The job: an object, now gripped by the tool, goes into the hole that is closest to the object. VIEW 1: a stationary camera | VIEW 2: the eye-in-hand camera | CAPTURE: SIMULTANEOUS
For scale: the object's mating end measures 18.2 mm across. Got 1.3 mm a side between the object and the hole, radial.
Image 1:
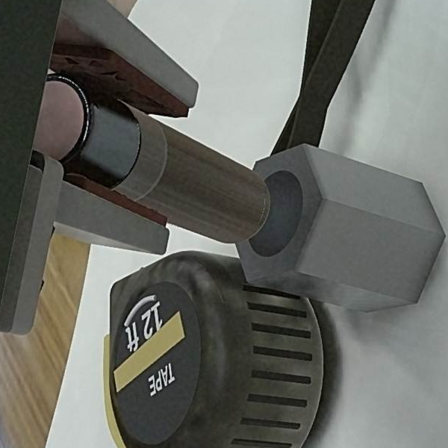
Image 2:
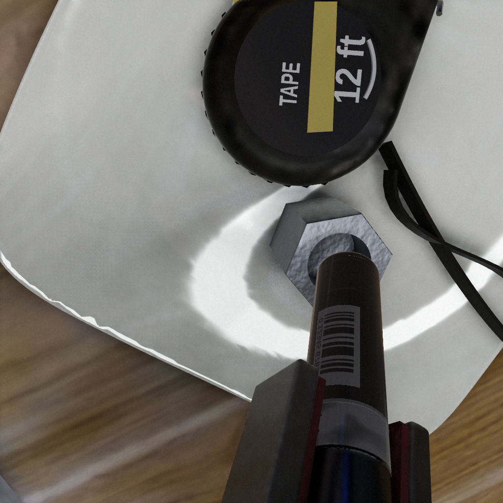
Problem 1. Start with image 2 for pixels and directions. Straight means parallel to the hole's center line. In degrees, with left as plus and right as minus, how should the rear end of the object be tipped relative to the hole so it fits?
-15°
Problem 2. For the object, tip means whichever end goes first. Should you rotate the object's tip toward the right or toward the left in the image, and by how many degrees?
Toward the left, 15°
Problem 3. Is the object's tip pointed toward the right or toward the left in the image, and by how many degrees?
Toward the right, 15°
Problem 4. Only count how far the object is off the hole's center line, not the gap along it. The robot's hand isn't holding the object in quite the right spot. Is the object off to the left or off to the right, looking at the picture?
It's off to the left.
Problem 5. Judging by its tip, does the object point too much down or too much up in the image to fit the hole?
up
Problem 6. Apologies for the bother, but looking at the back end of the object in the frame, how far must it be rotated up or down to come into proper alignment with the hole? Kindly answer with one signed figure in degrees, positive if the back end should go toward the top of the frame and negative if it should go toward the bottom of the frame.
+23°
